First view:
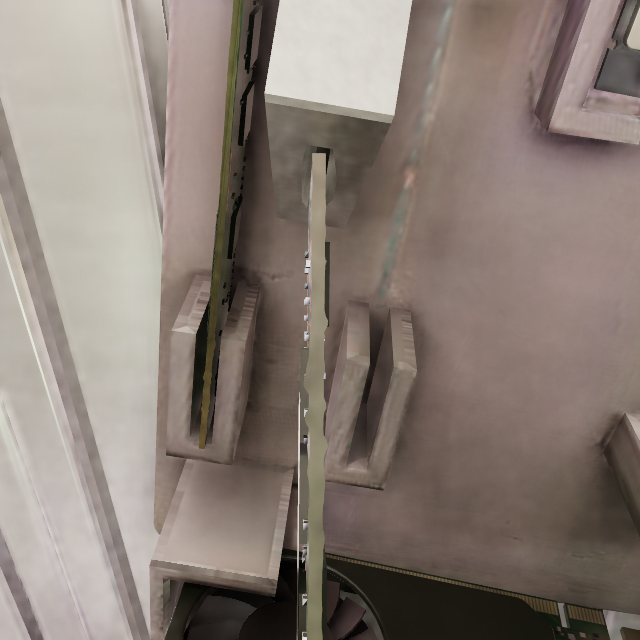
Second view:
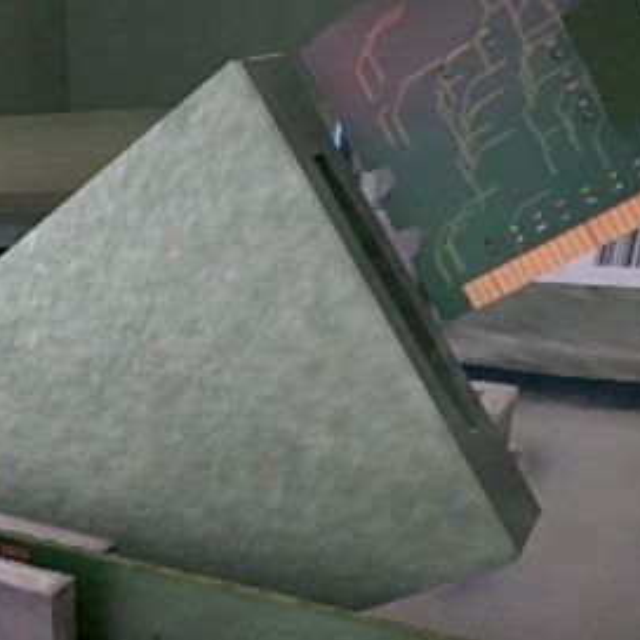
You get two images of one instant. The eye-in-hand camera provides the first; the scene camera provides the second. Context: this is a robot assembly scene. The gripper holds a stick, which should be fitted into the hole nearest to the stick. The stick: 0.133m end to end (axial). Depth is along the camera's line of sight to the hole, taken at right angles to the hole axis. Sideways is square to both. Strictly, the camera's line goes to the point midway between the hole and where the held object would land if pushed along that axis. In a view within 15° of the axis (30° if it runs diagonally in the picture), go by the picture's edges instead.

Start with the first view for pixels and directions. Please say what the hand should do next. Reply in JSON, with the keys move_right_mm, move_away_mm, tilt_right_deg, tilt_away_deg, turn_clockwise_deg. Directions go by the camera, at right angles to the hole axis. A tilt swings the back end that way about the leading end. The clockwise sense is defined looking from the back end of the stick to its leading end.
{"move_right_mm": 0.3, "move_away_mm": 10.3, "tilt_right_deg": -9, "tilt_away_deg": -2, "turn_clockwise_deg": 0}
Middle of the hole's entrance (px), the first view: (318, 183)
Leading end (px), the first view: (315, 186)
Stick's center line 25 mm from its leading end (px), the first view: (313, 400)
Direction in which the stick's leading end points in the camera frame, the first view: [0.01, -1.00, 0.02]
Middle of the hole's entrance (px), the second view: (397, 293)
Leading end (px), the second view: (373, 188)
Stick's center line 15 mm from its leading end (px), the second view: (532, 91)
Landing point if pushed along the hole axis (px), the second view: (347, 205)
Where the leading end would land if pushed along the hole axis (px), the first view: (319, 162)
